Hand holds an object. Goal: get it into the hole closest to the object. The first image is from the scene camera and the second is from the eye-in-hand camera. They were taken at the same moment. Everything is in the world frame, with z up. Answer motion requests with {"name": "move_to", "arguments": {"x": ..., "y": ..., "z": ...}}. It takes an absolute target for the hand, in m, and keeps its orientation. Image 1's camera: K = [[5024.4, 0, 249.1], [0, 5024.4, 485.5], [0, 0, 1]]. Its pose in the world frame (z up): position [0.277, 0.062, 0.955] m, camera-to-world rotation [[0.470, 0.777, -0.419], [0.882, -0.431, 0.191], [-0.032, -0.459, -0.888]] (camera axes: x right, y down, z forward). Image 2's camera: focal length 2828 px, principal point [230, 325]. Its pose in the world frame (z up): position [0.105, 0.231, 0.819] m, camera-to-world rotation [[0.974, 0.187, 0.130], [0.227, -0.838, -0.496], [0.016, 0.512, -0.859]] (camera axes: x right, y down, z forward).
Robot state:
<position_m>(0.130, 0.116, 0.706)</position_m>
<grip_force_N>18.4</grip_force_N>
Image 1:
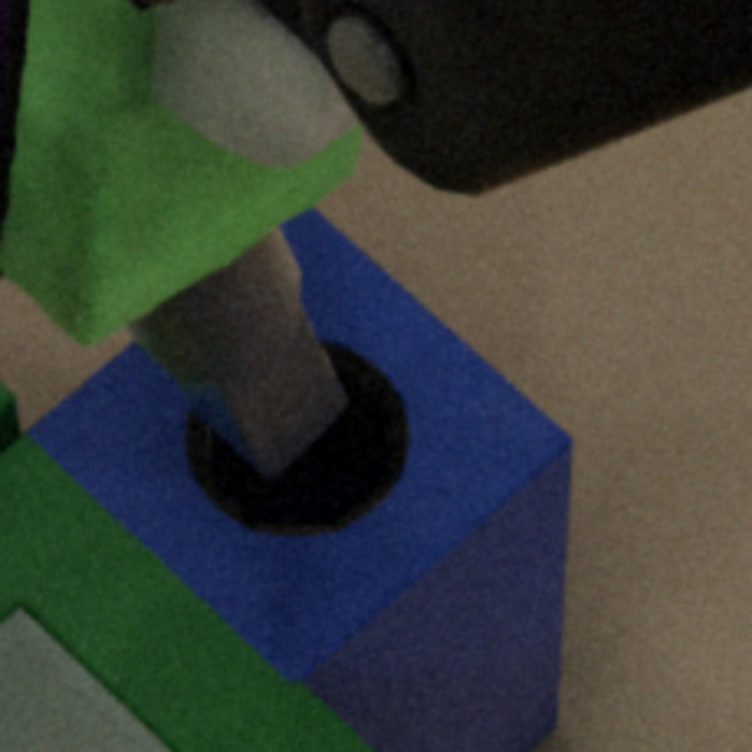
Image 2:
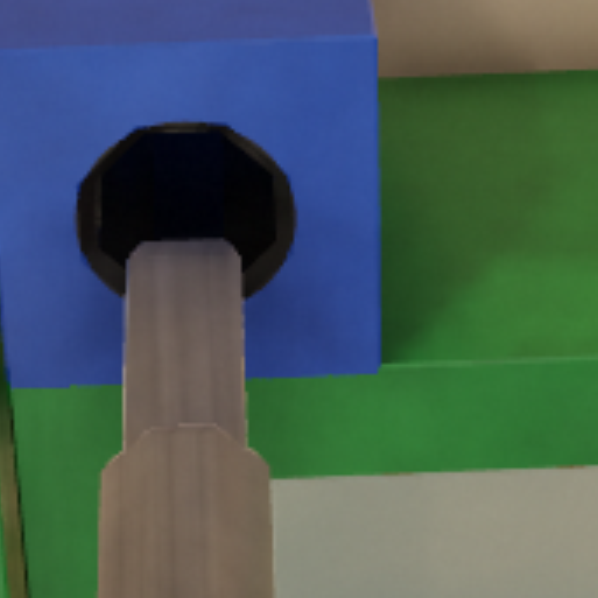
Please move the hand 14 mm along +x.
{"name": "move_to", "arguments": {"x": 0.144, "y": 0.116, "z": 0.706}}
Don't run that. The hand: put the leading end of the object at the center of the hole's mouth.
{"name": "move_to", "arguments": {"x": 0.130, "y": 0.118, "z": 0.702}}
